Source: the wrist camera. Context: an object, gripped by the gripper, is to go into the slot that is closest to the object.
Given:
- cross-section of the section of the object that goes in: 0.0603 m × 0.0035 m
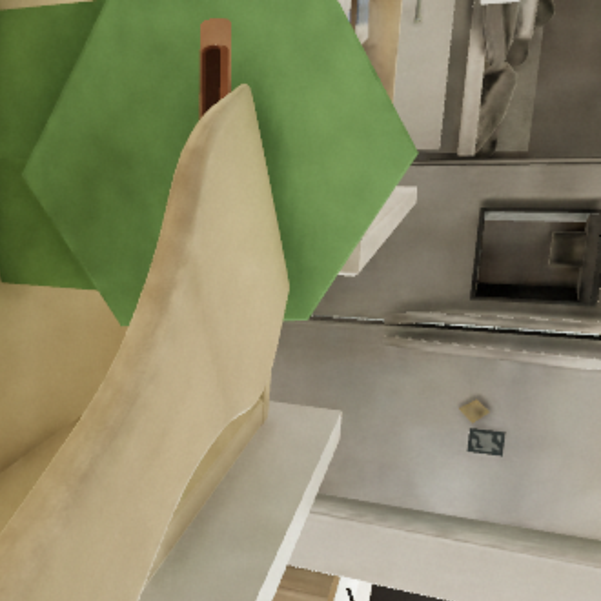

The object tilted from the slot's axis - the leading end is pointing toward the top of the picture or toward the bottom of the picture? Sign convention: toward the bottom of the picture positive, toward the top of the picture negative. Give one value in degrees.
-7
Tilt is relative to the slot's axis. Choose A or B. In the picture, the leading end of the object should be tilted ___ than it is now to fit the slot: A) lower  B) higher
A
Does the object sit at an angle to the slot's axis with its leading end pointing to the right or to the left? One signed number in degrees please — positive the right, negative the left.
17
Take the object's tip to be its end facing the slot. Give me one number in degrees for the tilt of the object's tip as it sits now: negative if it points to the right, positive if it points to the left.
-17°
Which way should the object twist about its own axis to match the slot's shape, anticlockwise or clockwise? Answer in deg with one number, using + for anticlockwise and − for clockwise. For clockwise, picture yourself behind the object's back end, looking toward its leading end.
-12
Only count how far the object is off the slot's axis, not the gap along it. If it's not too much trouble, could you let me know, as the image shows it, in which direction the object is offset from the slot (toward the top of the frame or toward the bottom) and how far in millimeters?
Toward the bottom of the frame, 6 mm
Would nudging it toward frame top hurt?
No
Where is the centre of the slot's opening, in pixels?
(214, 164)
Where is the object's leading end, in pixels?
(266, 189)
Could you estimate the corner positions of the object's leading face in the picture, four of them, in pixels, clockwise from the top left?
(241, 92), (252, 89), (289, 279), (278, 281)
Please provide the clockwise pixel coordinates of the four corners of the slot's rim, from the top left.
(202, 45), (228, 43), (225, 273), (201, 274)
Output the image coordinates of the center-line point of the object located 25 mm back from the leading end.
(252, 215)
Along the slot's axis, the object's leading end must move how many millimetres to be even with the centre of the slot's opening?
Hard to tell when looking along the axis: probably 0 to 11 mm. A side view would settle it.
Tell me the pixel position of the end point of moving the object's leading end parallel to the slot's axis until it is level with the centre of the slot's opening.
(263, 186)
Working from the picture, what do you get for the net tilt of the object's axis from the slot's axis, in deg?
19
